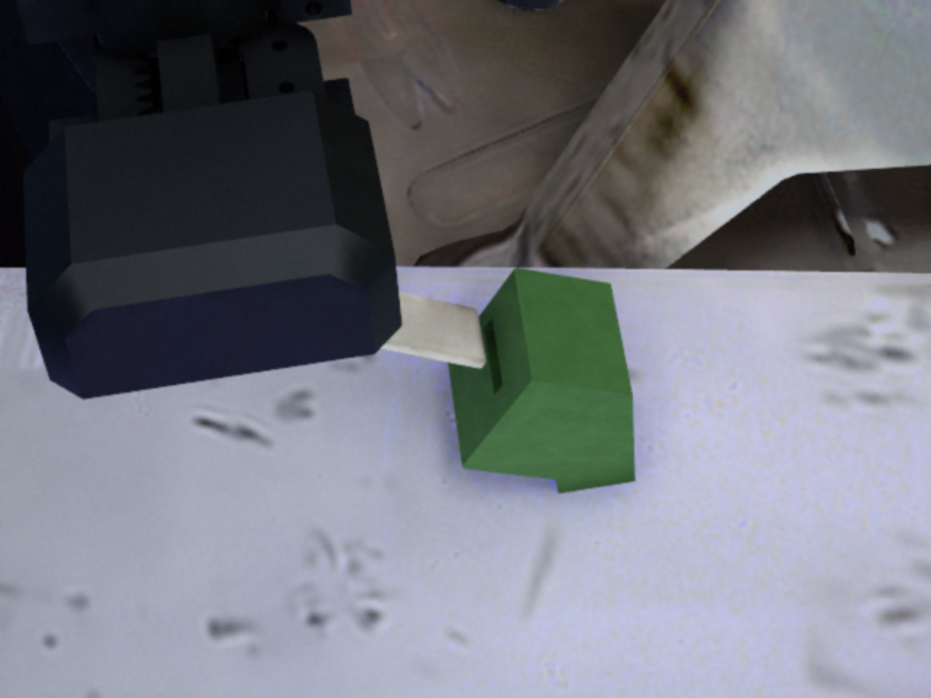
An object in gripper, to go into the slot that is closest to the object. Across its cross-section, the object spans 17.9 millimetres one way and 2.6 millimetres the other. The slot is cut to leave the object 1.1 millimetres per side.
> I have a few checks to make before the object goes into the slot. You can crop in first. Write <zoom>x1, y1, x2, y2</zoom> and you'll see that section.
<zoom>370, 280, 560, 470</zoom>
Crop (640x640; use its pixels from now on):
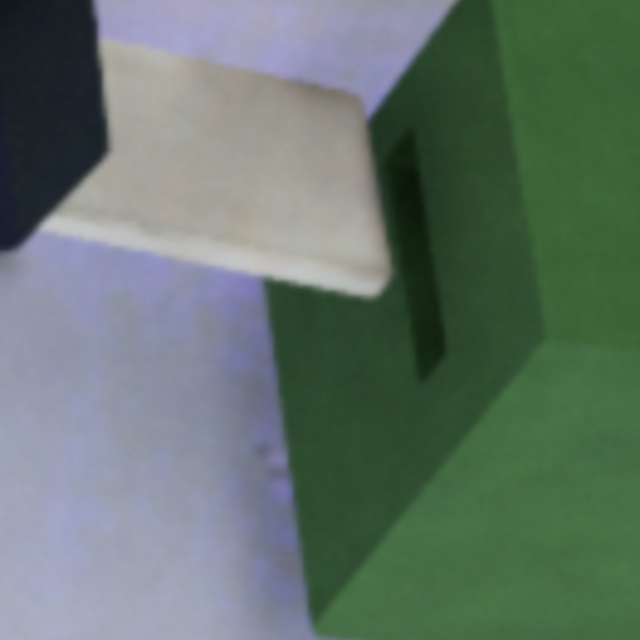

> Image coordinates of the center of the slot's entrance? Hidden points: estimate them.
[415, 255]

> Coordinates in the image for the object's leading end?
[373, 196]

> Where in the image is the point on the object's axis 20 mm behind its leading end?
[126, 144]

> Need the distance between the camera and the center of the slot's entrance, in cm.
48.8 cm

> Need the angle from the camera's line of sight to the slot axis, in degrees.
65.5°

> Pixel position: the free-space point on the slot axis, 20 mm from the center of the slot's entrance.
[167, 218]

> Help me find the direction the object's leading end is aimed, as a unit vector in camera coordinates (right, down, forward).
[0.89, 0.18, 0.42]

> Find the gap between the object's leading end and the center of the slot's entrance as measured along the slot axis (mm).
5.7 mm

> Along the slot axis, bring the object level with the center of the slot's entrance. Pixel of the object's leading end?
[443, 207]

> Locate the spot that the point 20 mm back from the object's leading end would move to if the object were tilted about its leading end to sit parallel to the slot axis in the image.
[121, 158]

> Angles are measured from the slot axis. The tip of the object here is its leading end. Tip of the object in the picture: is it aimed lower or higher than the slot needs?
lower

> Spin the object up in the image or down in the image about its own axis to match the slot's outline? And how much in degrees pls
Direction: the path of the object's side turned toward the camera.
down, 4.9°

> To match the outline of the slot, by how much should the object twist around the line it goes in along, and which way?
Clockwise, 4.9°.

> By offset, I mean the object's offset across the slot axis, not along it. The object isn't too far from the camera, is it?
No, it isn't.

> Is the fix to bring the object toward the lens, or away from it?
Away from the lens, 3.6 mm.

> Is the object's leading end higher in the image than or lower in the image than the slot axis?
higher
